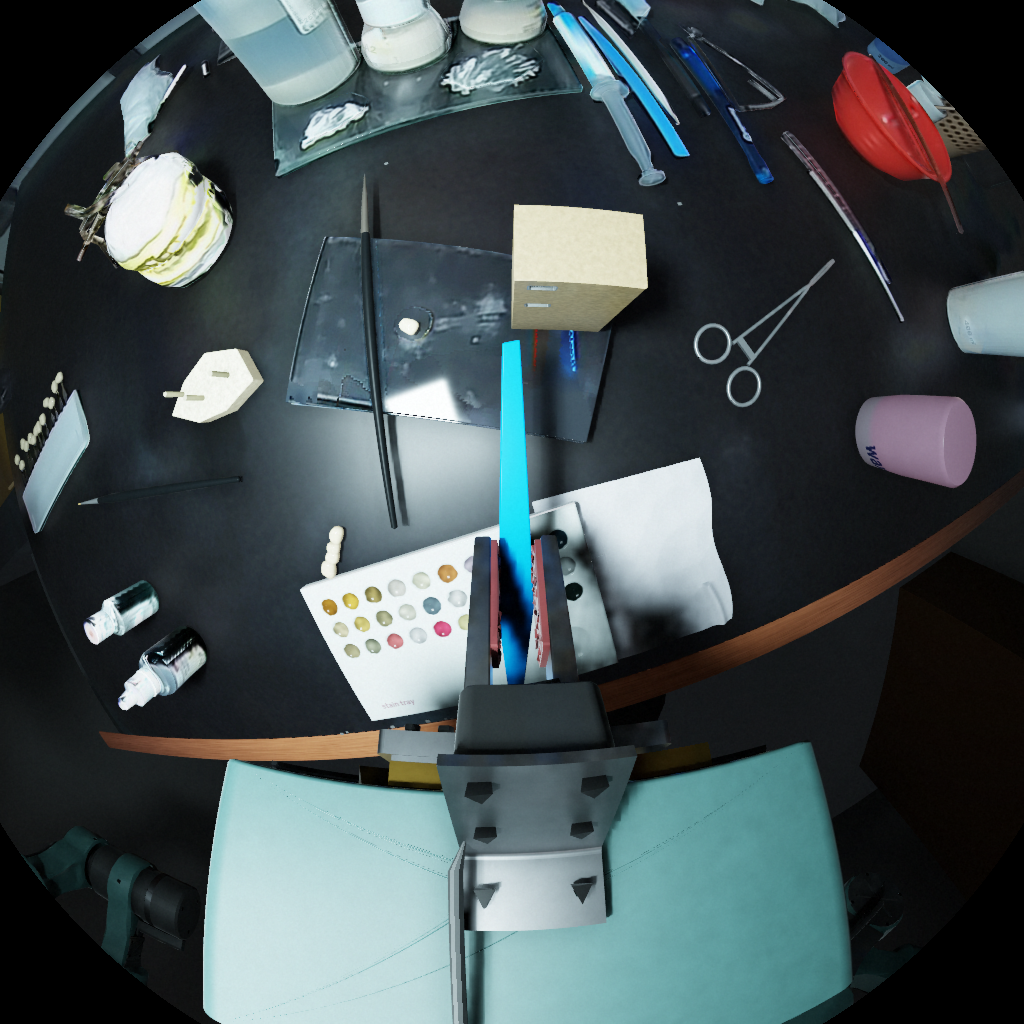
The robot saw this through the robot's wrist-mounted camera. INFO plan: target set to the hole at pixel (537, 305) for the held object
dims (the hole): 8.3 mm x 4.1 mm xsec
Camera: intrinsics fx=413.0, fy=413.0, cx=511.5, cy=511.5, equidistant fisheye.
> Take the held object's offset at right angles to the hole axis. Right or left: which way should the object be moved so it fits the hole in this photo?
right

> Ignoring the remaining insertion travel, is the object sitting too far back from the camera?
No.
